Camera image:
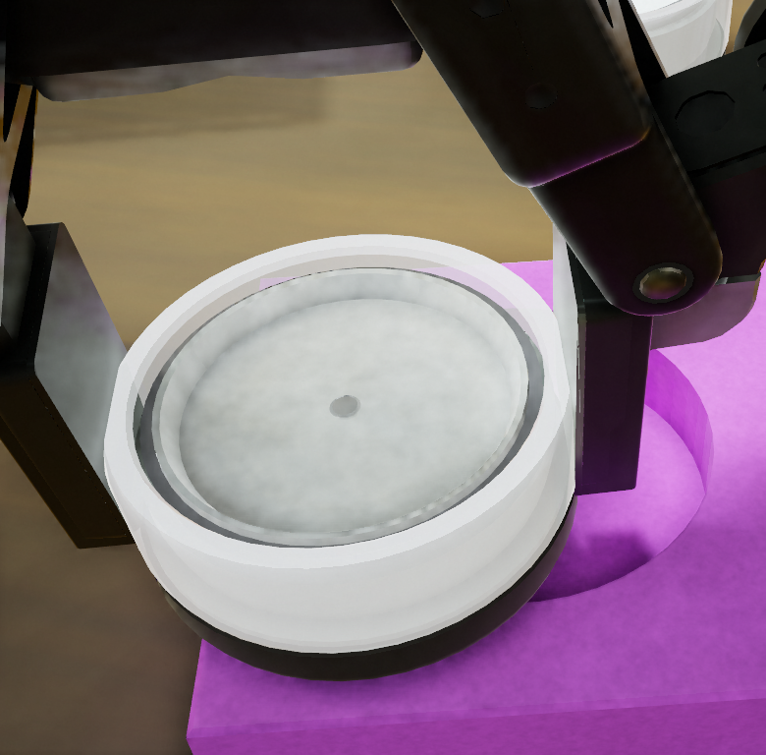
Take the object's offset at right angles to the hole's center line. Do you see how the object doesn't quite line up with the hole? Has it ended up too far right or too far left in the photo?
It's ended up too far left.
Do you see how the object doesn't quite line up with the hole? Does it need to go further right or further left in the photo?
It needs to go further right.
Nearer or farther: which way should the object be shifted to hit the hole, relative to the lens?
Farther
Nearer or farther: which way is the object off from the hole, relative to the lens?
Nearer
